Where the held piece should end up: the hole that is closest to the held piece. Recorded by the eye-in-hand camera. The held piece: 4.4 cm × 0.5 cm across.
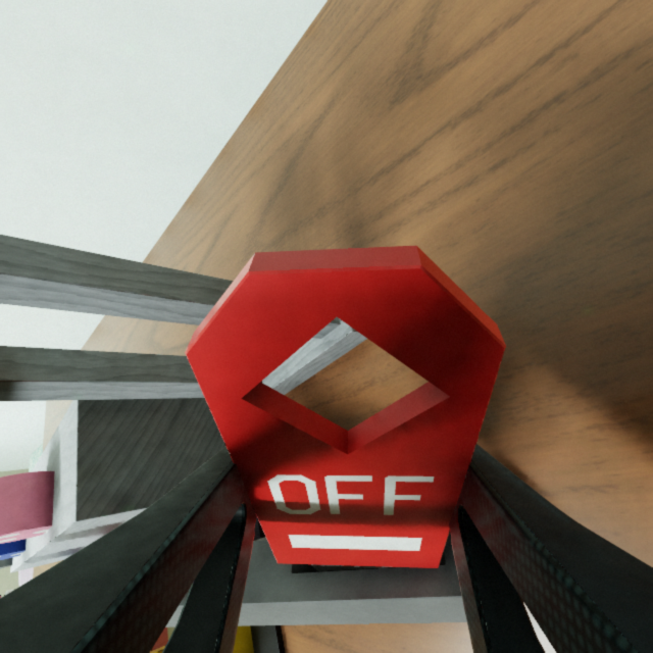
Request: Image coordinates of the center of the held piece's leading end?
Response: (356, 556)
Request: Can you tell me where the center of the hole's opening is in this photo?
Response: (363, 556)
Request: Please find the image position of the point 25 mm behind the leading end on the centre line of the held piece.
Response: (353, 516)
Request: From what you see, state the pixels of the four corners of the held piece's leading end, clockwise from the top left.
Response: (279, 544), (435, 548), (438, 568), (277, 563)
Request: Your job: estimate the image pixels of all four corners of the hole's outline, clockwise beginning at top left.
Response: (294, 549), (441, 537), (445, 564), (291, 573)
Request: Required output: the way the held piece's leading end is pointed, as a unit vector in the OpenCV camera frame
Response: [0.08, 0.76, 0.65]
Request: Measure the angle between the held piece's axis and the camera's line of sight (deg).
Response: 19
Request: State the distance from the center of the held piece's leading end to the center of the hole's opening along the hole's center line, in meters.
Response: 0.0068
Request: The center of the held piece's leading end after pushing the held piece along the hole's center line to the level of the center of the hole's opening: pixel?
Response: (363, 565)
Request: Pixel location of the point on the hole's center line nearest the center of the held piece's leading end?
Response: (356, 547)
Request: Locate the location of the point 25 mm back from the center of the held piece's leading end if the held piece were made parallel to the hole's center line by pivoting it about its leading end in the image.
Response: (324, 516)
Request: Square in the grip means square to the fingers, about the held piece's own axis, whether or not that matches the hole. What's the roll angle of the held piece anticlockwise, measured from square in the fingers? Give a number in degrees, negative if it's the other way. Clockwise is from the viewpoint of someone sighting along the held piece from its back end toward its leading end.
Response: -1
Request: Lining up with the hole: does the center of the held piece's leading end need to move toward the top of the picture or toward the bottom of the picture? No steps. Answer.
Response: Up
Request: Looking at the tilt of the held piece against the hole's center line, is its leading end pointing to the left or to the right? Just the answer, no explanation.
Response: Left
